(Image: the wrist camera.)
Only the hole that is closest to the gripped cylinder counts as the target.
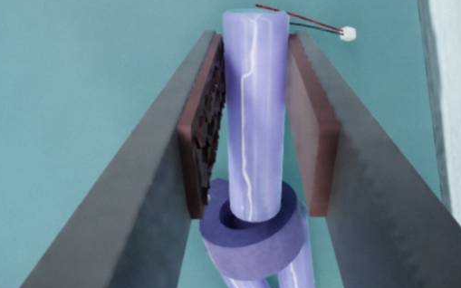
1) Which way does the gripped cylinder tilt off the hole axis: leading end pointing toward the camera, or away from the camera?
away
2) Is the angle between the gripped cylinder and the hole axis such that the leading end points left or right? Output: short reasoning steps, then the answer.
Leading end at [255, 206]
50 mm back along its center line: [256, 71]
If it were straight, that would be at [212, 76]
The difference has a component of 42.0 px right
At about 3.36 px/mm, that's 42.0 / 3.36 = 12.5 mm
Its back end leans asin(12.5 / 50) = 14° that way, so its leading end points left
Answer: left
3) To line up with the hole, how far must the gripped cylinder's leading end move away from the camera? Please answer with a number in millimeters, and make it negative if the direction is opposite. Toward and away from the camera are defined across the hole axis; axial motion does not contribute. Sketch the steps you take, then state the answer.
Leading end at [255, 206], hole at [247, 207]
Gap along the axis ≈ 4.9 mm
Pushed straight in, it lands at [258, 216]
Its miss has a component of 12.9 px toward the camera
Scale that way ≈ 1.72 px/mm
Offset = 12.9 / 1.72 = 7.5 mm
Answer: 7.5
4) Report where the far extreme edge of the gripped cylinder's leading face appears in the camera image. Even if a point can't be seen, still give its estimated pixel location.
[250, 191]
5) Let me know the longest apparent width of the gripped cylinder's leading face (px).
50 px
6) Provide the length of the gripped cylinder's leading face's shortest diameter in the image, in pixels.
33 px
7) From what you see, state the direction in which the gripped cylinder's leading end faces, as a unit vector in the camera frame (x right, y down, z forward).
[-0.02, 0.92, 0.40]
